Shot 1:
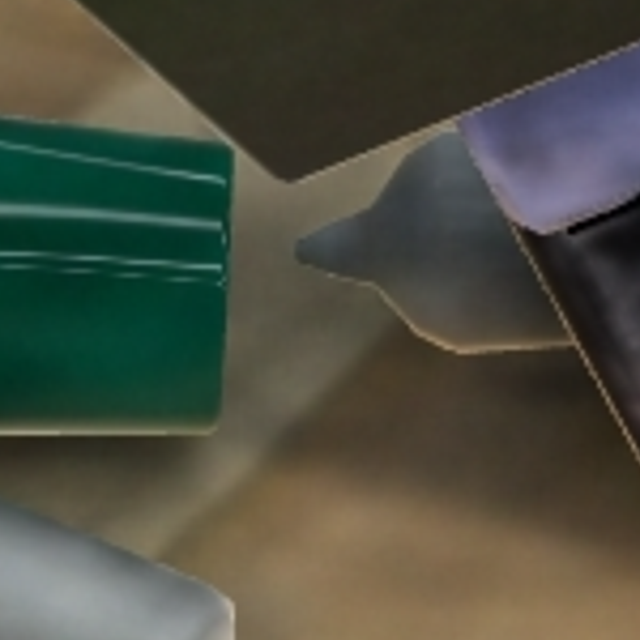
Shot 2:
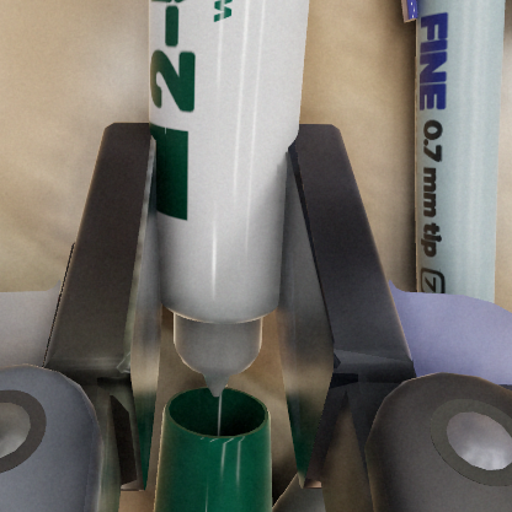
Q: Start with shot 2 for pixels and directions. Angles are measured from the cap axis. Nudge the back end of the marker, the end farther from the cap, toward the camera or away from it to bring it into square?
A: Away from it

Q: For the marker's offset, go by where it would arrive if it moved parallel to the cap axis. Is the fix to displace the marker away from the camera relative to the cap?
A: Yes

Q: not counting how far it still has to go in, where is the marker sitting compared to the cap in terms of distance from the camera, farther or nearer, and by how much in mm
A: nearer, 2.3 mm
